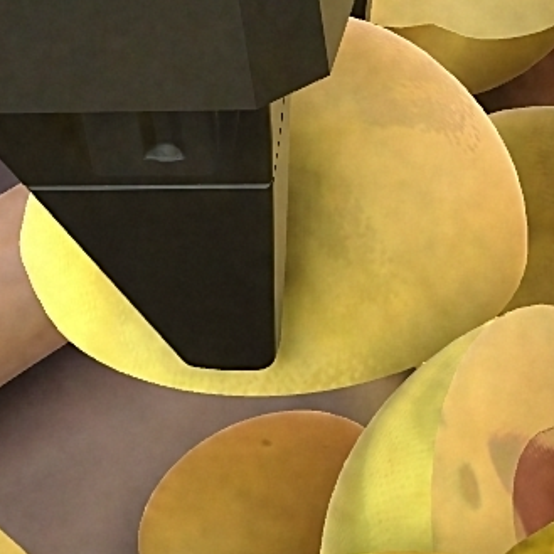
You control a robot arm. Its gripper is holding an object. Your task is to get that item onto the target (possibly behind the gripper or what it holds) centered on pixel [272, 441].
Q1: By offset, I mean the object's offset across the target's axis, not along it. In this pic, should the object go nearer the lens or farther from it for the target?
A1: Farther
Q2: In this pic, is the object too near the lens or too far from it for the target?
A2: Too near
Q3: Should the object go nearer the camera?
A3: No
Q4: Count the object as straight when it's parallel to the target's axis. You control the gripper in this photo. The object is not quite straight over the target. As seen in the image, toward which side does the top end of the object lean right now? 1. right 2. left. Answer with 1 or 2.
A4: 1
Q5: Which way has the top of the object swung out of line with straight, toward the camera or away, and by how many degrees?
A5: Toward the camera, 4°
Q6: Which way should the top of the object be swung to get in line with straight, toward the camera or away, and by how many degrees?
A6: Away from the camera, 4°
